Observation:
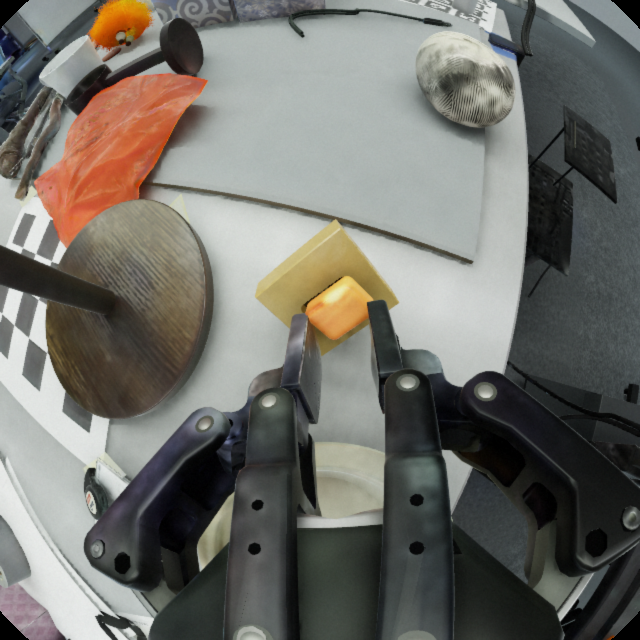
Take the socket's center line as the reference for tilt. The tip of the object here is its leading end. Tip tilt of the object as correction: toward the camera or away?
As correction, the tip should be tilted 9° toward the camera.
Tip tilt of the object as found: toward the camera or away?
As found, the tip is tilted 9° away from the camera.
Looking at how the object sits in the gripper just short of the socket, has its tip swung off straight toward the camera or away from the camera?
Its tip has swung 9° away from the camera.
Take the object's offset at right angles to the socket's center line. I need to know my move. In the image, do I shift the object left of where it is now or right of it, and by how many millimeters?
Left of it, 1.3 mm
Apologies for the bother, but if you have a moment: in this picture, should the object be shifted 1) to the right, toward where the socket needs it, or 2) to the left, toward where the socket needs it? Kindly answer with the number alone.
2
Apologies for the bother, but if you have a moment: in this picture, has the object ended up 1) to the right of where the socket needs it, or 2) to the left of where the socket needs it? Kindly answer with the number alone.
1
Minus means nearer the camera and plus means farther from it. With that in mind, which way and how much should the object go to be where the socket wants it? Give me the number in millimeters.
+4.6 mm
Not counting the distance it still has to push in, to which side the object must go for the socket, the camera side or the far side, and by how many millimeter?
To the far side, 4.6 mm.
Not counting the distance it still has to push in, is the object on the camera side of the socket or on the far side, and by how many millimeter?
On the camera side, 4.6 mm.
